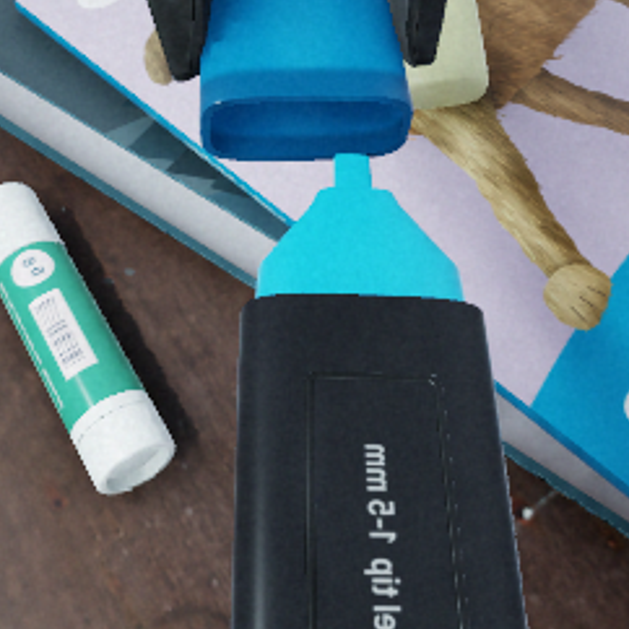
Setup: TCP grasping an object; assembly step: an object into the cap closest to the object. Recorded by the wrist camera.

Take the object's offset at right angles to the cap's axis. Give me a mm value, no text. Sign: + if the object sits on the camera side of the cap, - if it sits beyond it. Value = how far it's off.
-4.0
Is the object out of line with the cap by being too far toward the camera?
No
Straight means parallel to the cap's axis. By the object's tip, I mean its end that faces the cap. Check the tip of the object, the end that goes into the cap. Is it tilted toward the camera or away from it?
Away from it
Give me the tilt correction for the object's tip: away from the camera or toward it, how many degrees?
Toward the camera, 5°
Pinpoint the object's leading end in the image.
x=351, y=155
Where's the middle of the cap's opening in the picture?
x=306, y=129
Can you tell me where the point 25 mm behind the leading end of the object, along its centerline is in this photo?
x=360, y=324
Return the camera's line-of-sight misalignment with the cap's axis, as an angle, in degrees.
53
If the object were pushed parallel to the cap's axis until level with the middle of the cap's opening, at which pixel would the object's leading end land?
x=349, y=143
